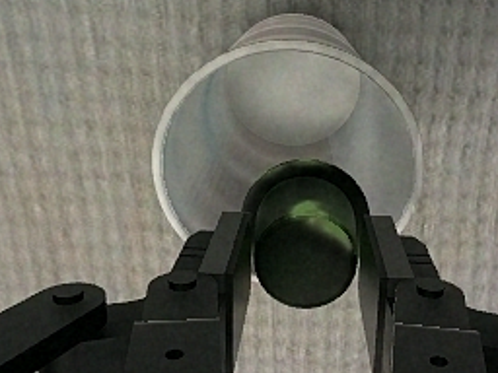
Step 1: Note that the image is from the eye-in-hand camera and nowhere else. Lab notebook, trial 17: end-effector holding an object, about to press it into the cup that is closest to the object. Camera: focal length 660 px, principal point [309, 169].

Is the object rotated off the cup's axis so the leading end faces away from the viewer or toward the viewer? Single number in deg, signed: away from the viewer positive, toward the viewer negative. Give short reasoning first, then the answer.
If it were straight, the object would be seen about 29° from end-on
It's seen about 20° from end-on
Its back end leans 29 - 20 = 9° toward the viewer, so its leading end points away from the viewer
Answer: 9

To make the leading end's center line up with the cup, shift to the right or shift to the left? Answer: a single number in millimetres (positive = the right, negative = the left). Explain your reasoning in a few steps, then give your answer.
Leading end at [305, 220], cup at [288, 174]
Gap along the axis ≈ 8.4 mm
Pushed straight in, it lands at [305, 206]
Its miss has a component of 17.6 px to the right
Scale that way ≈ 3.65 px/mm
Offset = 17.6 / 3.65 = 4.8 mm
Answer: -4.8

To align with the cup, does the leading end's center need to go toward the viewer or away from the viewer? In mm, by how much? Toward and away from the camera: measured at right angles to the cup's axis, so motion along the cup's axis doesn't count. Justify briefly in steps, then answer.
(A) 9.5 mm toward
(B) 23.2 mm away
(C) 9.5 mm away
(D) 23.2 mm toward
Leading end at [305, 220], cup at [288, 174]
Gap along the axis ≈ 8.4 mm
Pushed straight in, it lands at [305, 206]
Its miss has a component of 31.0 px away from the viewer
Scale that way ≈ 3.26 px/mm
Offset = 31.0 / 3.26 = 9.5 mm
Answer: A

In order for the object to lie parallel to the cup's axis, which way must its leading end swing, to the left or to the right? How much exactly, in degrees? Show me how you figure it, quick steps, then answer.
Leading end at [305, 220]
20 mm back along its center line: [305, 249]
If it were straight, that would be at [306, 262]
The difference has a component of 0.7 px to the left
At about 4.22 px/mm, that's 0.7 / 4.22 = 0.2 mm
Its back end leans asin(0.2 / 20) = 1° that way, so its leading end points to the right
Answer: 1° left
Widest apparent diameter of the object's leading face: 129 px
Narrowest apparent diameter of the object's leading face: 121 px
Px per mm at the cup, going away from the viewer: 3.3
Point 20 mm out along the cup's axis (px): [286, 209]
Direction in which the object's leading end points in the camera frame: [-0.01, -0.26, 0.96]
